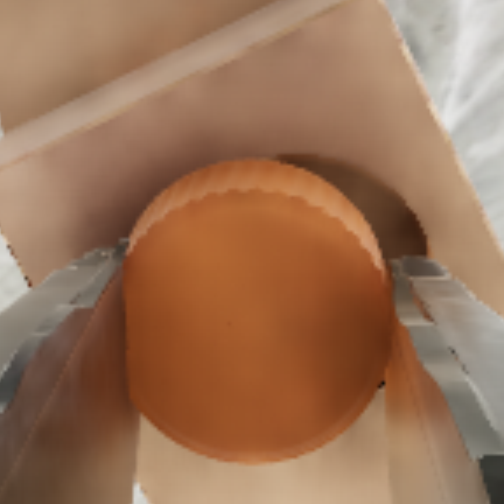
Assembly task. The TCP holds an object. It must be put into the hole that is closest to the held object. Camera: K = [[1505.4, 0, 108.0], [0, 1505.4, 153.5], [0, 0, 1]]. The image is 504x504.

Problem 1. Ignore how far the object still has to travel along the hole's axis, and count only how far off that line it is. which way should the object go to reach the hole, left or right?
right
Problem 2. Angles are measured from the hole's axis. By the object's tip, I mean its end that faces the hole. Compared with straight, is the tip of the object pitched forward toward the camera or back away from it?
The tip is pitched back away from the camera.
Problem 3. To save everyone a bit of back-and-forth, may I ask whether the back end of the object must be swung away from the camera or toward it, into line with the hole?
Away
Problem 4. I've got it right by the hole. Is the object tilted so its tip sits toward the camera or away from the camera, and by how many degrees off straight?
Tip away from the camera, 5°
